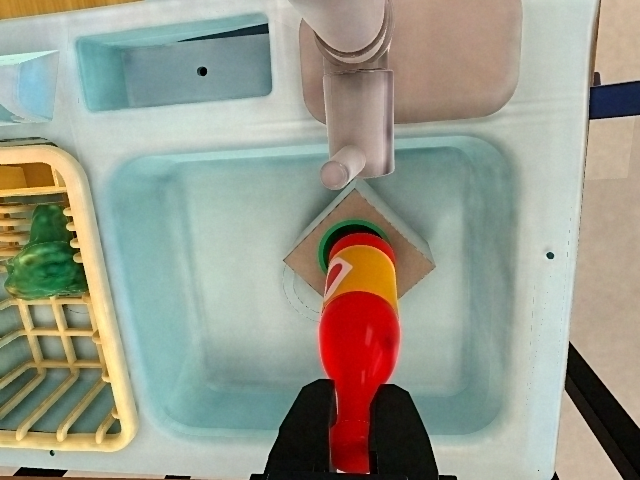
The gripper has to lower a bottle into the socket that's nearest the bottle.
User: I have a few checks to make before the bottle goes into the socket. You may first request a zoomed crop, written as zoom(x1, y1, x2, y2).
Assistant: zoom(170, 190, 460, 480)
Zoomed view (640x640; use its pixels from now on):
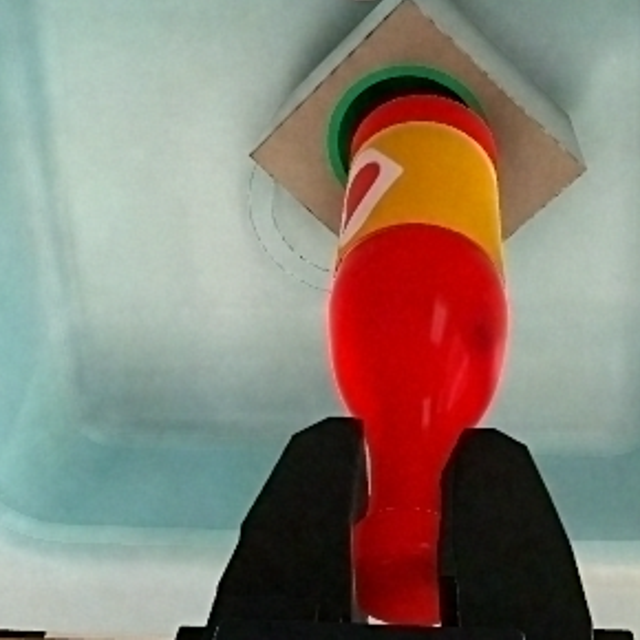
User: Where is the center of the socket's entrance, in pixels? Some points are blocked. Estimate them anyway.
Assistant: (408, 144)
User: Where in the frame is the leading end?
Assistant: (423, 153)
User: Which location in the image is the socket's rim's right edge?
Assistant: (480, 154)
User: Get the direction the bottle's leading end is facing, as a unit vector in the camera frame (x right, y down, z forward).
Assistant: [0.10, -0.52, 0.85]
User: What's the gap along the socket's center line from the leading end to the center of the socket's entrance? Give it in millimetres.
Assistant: 5 mm
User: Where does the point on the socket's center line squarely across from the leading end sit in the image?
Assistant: (407, 151)
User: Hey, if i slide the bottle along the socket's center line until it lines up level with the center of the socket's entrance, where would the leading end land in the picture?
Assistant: (423, 146)
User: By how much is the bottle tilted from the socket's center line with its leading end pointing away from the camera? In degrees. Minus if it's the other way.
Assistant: -14
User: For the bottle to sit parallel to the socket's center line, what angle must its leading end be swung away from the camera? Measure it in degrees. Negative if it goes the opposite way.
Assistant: 14
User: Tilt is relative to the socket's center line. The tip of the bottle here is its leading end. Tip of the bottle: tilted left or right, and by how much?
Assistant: Left by 3°
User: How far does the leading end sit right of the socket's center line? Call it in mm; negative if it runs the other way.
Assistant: 4
